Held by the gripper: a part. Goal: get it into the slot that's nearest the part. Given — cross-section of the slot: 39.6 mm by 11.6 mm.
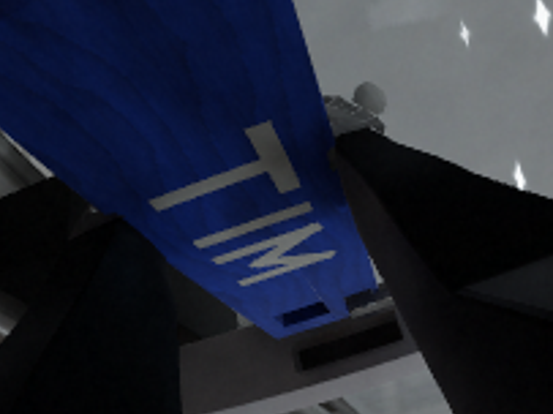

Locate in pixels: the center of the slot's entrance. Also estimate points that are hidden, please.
(345, 341)

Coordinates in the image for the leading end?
(325, 311)

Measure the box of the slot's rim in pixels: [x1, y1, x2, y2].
[288, 309, 404, 373]

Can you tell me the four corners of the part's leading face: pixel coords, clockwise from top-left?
(270, 316), (375, 282), (383, 304), (276, 339)

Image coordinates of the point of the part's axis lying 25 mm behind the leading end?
(310, 290)

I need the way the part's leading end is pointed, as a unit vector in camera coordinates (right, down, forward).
[0.18, 0.41, 0.90]

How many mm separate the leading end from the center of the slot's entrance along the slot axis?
Can't tell exactly at this size: about 6 to 25 mm. A closer look would settle it.

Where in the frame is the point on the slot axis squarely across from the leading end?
(335, 327)

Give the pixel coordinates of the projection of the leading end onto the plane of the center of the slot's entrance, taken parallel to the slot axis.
(337, 327)

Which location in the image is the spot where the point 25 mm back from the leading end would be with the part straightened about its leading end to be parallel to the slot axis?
(307, 284)

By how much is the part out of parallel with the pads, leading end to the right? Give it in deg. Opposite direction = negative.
0

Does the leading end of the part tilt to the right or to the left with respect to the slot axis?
Left

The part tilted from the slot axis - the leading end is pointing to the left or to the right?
Left

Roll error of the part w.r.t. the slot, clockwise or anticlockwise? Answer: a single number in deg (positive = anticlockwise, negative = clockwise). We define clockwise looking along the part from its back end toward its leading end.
0

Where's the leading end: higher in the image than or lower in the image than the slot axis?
Higher

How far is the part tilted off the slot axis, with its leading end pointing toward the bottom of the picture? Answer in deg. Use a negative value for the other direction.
-4

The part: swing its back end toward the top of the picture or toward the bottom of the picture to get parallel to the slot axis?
Up
